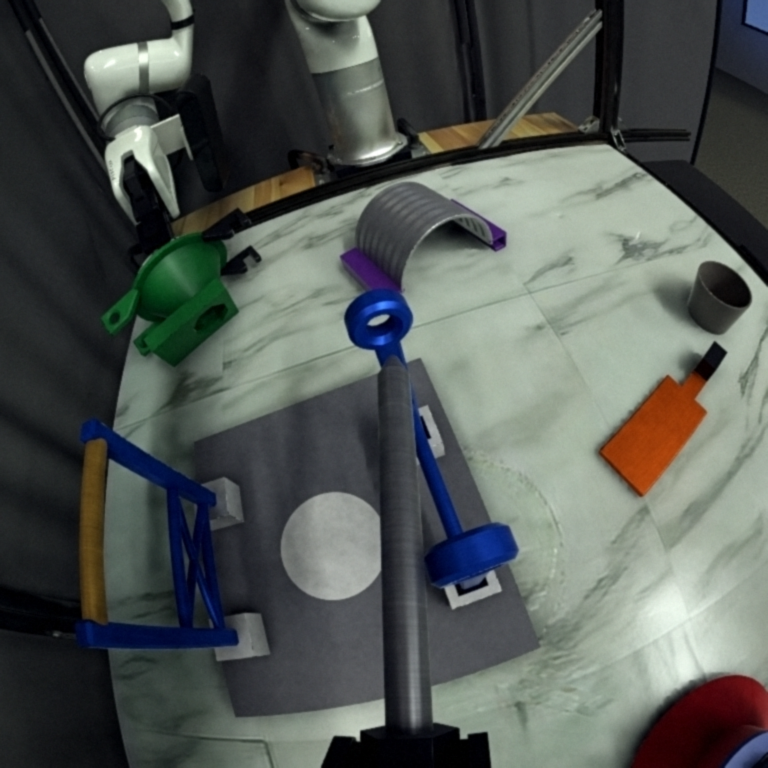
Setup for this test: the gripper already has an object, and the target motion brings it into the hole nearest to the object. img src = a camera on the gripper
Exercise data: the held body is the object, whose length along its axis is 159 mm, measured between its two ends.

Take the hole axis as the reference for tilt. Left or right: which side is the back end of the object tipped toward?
Left

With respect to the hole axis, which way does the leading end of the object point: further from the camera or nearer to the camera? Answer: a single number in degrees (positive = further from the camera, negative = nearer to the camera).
+8.0

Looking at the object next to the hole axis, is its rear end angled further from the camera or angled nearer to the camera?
Nearer

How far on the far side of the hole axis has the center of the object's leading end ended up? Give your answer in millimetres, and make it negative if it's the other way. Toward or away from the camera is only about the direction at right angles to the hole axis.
0

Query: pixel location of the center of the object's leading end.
[392, 358]

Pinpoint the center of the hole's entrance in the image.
[382, 330]

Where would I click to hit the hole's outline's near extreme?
[377, 317]

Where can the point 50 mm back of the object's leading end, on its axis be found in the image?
[398, 476]

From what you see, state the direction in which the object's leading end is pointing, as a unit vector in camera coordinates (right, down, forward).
[-0.02, -0.77, 0.64]

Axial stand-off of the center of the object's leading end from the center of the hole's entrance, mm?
15 mm

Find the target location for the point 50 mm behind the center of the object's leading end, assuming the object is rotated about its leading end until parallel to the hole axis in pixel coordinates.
[438, 474]

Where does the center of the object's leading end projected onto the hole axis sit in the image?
[393, 358]

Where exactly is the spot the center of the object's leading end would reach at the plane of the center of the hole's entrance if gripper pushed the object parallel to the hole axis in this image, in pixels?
[381, 330]
